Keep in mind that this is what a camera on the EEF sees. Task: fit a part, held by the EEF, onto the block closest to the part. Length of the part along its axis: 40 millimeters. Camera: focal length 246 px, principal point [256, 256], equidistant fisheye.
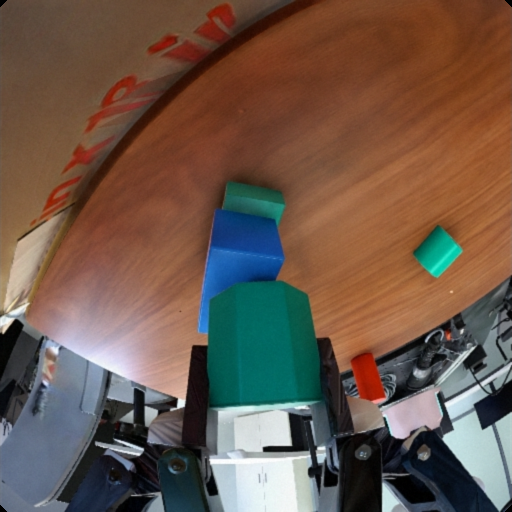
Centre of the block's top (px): [233, 302]
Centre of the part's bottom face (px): [258, 305]
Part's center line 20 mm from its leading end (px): [262, 353]
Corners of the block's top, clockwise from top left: [209, 246], [286, 258], [250, 338], [196, 333]
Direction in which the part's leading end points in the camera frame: [-0.06, -0.78, 0.62]
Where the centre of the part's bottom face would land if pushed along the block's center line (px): [257, 289]
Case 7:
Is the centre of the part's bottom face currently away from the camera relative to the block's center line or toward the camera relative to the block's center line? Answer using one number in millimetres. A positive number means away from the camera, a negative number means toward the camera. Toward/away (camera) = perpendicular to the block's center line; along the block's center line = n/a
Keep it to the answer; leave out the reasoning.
-8.6
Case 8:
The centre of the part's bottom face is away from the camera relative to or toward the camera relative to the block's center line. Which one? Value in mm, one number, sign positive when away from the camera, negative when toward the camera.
-8.6
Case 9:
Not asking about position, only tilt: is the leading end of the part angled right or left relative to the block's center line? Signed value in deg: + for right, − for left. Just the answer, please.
0
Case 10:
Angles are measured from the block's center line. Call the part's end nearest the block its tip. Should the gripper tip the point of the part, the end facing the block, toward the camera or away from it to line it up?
Away from it
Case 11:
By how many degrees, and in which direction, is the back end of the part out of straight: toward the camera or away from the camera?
11°, away from the camera
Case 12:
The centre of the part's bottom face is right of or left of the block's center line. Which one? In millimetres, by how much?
10.4 mm right
